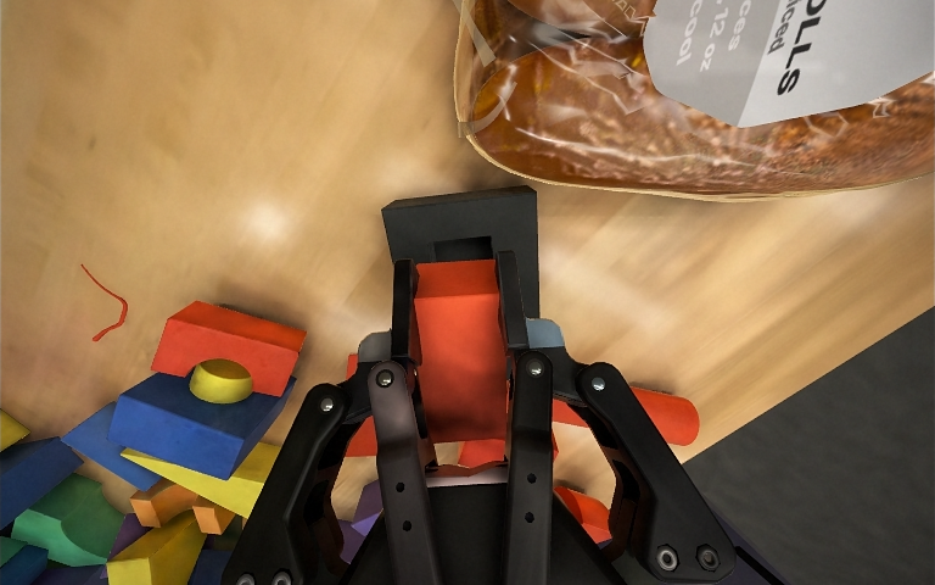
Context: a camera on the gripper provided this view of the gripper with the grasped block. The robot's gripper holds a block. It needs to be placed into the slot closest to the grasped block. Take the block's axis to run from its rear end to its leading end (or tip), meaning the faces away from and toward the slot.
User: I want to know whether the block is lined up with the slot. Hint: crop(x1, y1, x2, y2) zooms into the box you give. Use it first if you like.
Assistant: crop(320, 140, 610, 430)
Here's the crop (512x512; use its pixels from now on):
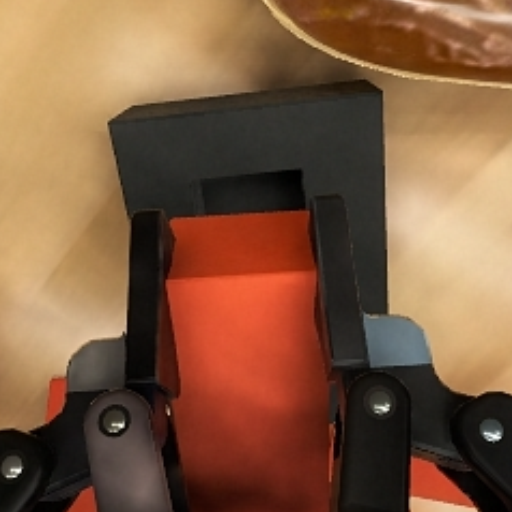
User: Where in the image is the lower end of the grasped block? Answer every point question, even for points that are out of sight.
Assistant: (247, 333)
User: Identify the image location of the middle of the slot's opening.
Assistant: (258, 278)
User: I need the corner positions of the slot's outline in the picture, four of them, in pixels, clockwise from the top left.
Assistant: (189, 180), (302, 168), (318, 364), (221, 372)
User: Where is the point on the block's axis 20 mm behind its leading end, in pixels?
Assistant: (249, 374)
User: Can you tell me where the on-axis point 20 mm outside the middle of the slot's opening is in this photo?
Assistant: (257, 304)
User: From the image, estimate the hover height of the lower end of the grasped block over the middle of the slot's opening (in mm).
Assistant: 39.1 mm
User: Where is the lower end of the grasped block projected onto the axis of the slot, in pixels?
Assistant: (256, 334)
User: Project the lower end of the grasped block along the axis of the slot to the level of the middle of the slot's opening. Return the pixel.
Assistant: (251, 278)
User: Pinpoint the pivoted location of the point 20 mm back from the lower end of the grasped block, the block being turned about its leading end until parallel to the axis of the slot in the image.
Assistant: (244, 372)
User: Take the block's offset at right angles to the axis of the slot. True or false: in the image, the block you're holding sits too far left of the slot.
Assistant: True
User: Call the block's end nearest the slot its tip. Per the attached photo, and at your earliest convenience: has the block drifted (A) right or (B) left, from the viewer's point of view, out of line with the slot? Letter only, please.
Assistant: B
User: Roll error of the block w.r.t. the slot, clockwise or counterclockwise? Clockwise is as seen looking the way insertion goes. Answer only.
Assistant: clockwise
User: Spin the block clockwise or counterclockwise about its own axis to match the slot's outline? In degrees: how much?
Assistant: counterclockwise, 4°
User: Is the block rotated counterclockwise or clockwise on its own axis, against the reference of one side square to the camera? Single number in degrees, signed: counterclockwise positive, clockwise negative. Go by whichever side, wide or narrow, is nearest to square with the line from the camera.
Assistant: +1
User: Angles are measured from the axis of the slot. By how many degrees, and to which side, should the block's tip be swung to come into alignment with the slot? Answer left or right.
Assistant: 4 degrees, right
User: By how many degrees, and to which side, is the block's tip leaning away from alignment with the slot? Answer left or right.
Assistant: 4 degrees, left
